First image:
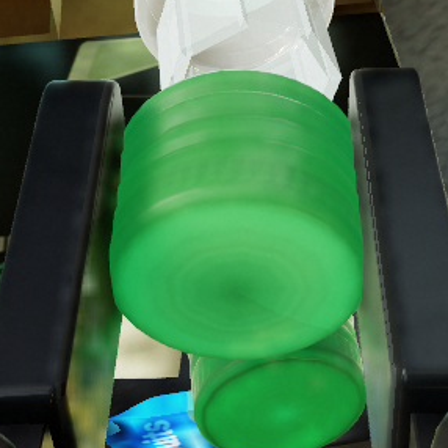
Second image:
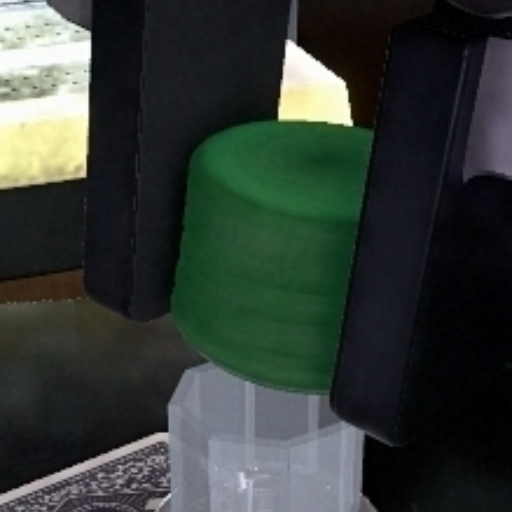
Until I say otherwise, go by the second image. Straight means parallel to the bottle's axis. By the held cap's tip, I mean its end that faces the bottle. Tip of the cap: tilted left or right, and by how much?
Left by 7°

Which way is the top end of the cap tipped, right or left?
It's tipped right.

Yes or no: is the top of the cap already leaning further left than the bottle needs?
no

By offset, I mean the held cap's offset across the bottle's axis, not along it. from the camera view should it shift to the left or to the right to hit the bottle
to the left

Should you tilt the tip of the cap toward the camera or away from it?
toward
